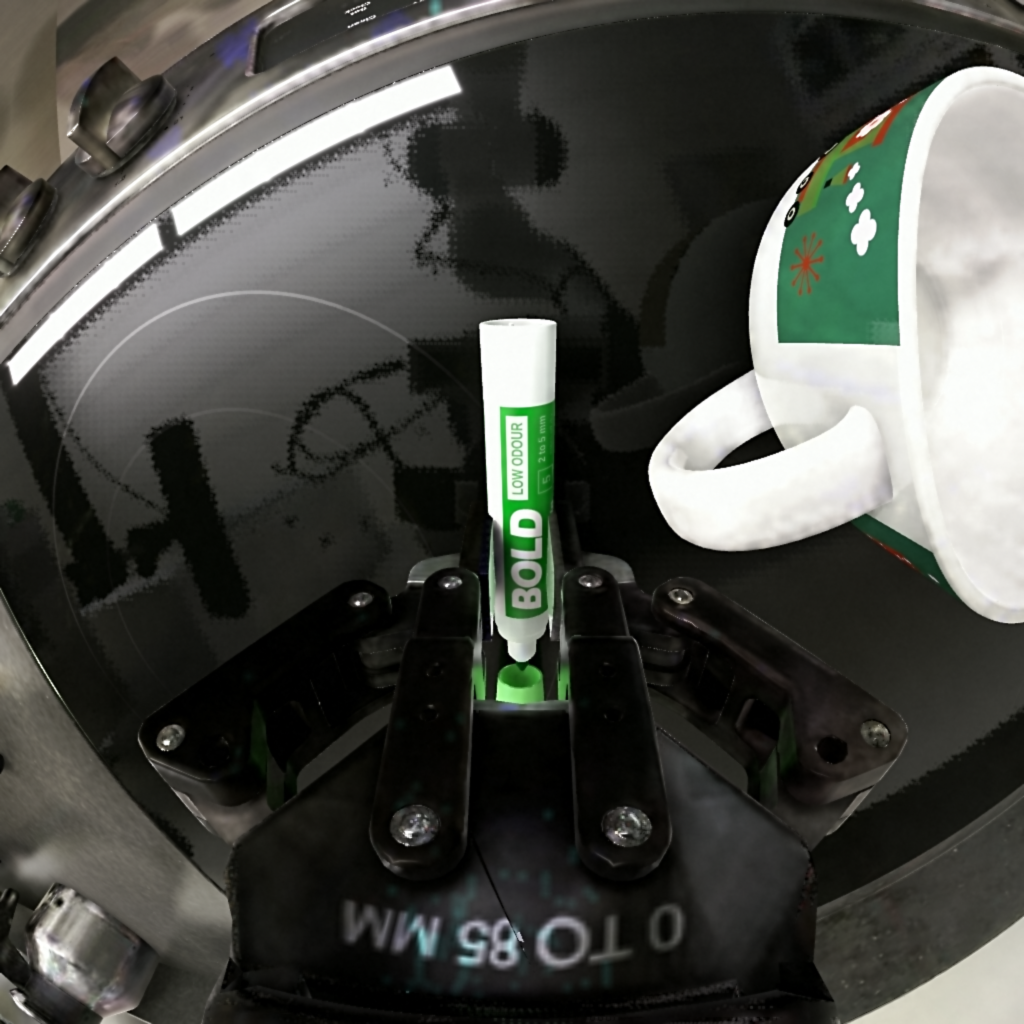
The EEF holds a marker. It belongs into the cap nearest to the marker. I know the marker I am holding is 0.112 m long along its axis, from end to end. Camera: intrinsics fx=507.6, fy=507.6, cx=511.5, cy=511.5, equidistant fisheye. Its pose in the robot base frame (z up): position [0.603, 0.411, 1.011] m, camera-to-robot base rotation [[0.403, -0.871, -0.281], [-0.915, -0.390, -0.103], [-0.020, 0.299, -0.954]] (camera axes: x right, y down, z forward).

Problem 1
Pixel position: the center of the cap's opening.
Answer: [520, 675]
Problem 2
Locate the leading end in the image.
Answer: [522, 669]
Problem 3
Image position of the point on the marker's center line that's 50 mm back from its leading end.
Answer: [520, 545]
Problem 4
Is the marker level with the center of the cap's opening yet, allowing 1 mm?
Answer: yes
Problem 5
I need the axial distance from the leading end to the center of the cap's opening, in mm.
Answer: 0.8 mm
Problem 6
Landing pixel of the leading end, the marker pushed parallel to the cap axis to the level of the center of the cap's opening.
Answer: [522, 671]
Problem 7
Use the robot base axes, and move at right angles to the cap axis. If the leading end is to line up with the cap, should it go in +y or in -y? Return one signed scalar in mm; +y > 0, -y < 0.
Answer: 0.6
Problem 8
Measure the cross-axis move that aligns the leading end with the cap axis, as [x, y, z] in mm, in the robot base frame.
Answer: [-0.3, 0.6, 2.6]
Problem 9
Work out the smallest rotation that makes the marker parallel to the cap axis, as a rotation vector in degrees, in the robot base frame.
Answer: [-4, 9, 0]
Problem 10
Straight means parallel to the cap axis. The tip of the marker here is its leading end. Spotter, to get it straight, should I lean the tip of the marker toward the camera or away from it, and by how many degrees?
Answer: Toward the camera, 10°
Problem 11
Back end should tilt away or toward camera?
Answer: away
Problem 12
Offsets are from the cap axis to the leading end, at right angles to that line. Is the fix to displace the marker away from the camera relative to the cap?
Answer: No
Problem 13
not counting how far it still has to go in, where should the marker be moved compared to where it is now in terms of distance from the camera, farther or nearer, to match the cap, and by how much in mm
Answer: nearer, 2.6 mm
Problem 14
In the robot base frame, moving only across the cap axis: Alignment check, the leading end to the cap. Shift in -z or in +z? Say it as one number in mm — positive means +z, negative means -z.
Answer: 2.6
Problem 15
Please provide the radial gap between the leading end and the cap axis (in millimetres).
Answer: 2.7 mm
